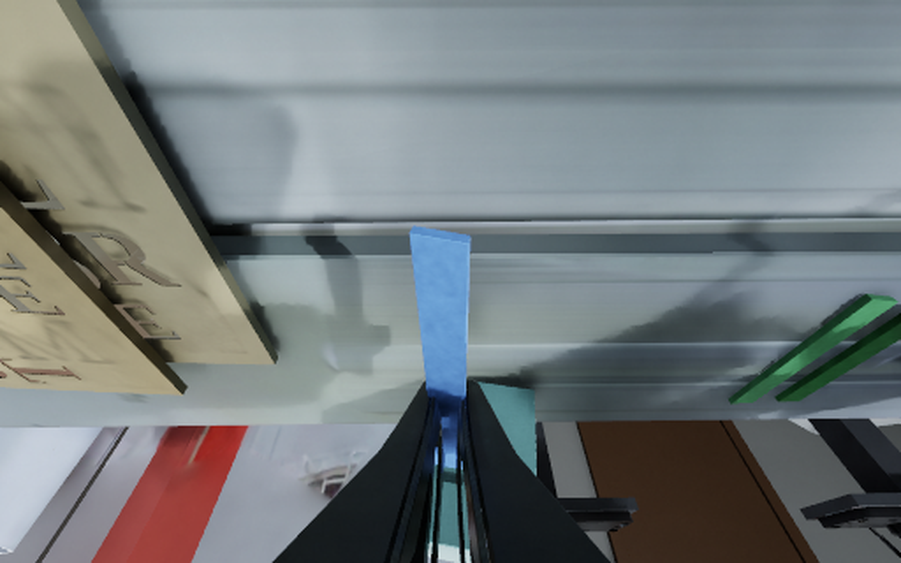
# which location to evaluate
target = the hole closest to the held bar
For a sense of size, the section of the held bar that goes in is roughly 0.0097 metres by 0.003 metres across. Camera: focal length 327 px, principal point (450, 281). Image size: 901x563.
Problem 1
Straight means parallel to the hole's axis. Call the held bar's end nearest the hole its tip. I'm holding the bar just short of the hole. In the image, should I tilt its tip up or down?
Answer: Up

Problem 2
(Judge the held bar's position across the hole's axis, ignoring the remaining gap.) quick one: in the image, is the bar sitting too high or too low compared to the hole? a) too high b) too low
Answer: b

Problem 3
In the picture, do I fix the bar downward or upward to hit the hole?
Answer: Fix it upward in the picture.

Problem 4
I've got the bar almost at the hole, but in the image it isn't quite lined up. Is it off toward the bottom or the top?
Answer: bottom

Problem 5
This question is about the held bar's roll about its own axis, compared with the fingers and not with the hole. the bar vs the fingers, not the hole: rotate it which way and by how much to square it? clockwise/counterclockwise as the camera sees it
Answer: counterclockwise, 9.1°

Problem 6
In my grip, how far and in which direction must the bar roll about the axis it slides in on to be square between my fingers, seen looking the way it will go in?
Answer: 9.1° counterclockwise

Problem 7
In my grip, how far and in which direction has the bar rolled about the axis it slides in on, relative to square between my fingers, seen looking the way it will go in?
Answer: 9.1° clockwise
